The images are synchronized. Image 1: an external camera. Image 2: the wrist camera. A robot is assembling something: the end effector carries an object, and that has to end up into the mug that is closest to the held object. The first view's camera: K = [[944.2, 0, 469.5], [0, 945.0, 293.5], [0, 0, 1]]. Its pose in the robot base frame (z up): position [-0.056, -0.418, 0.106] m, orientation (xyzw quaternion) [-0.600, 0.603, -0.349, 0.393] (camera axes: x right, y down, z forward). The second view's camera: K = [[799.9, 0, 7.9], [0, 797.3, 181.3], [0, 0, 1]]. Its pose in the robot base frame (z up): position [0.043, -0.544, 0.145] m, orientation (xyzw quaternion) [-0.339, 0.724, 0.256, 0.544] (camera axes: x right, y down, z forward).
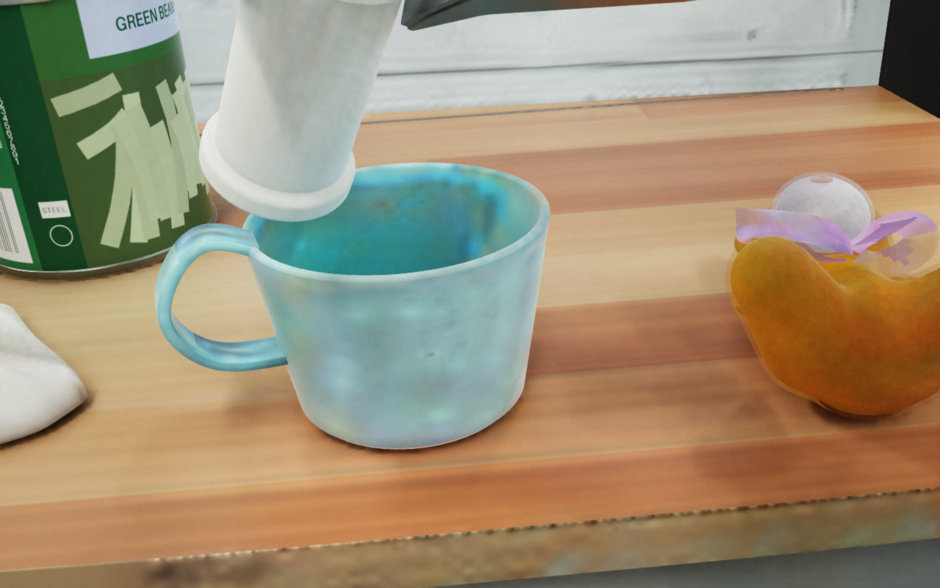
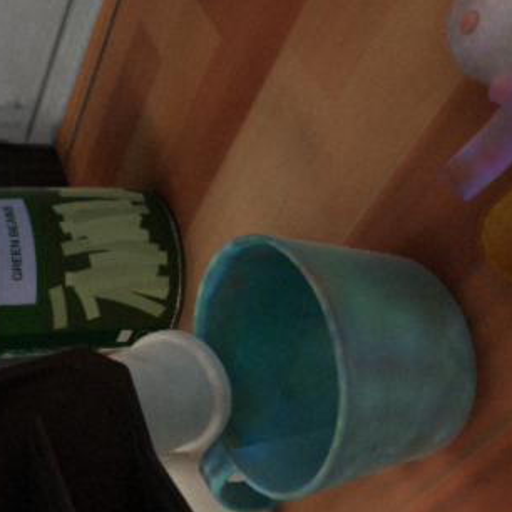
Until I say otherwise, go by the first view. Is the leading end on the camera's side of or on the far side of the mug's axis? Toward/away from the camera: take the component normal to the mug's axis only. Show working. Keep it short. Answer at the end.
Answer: The first view: leading end at (276, 167), mug at (396, 211)
The second view: leading end at (178, 388), mug at (255, 362)
Let g be the gap along the axis, d the offset away from the first view's camera, and s the offset to the right in the first view
s ≈ -21.8 mm
In the first view it looks 10.5 mm out along the axis: 0.93 g + 0.36 d + 0.02 s = 10.5
In the second view it looks 4.8 mm across the axis (down is positive): -0.8 d - 0.59 s = 4.8
Solving: g = 7.9 mm, d = 10.1 mm
Answer: far side

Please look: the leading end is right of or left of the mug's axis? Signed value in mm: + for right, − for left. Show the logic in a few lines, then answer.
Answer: Leading end at (276, 167), mug at (396, 211)
Gap along the axis ≈ 7.9 mm
Pushed straight in, it lands at (282, 205)
Its miss has a component of 112.5 px left
Scale that way ≈ 5.16 px/mm
Offset = 112.5 / 5.16 = 21.8 mm
Answer: -21.8

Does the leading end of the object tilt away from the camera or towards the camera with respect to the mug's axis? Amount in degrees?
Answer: 26° away

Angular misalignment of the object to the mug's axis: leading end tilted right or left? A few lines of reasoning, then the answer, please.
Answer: Leading end at (276, 167)
30 mm back along its center line: (309, 43)
If it were straight, that would be at (252, 9)
The difference has a component of 54.6 px right
At about 5.74 px/mm, that's 54.6 / 5.74 = 9.5 mm
Its tail end leans asin(9.5 / 30) = 18° that way, so its leading end points left
Answer: left
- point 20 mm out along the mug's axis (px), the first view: (386, 109)
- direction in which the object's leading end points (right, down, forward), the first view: [-0.34, 0.62, 0.71]
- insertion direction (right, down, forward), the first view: [0.05, 0.89, 0.45]
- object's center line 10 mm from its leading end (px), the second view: (157, 396)
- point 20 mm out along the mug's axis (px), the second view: (176, 368)
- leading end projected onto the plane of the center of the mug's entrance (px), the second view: (206, 385)

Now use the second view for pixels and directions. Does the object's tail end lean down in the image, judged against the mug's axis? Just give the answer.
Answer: yes

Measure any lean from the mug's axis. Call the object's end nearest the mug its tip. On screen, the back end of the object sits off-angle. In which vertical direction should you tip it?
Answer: Up

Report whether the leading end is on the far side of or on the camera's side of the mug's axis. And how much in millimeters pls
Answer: 23.6 mm to the far side

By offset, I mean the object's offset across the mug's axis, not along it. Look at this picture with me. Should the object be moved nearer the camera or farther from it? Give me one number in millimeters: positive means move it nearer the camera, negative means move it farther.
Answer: +23.6 mm

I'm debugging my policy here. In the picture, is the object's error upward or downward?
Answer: Downward

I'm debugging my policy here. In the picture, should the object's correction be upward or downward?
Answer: Upward
